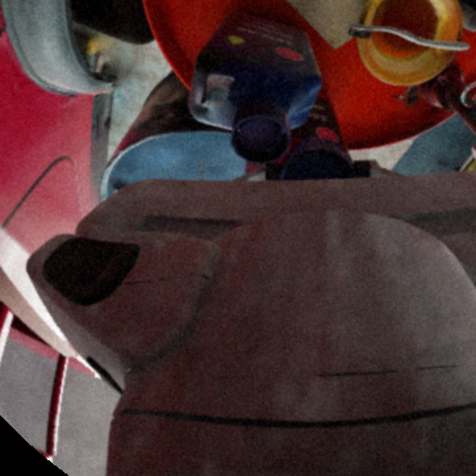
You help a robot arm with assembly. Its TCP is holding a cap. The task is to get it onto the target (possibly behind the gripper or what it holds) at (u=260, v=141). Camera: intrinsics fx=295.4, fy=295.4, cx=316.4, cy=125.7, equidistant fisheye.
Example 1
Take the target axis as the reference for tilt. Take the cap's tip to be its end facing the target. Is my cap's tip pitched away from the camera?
Yes.
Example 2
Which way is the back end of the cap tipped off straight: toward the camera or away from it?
The back end is tipped toward the camera.
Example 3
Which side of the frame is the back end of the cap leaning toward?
Left
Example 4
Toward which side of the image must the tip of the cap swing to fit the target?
Left
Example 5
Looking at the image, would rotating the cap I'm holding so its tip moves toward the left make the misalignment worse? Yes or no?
No
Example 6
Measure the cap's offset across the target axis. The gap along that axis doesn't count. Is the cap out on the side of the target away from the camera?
Yes
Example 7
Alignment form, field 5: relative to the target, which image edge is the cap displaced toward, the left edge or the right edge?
Right edge
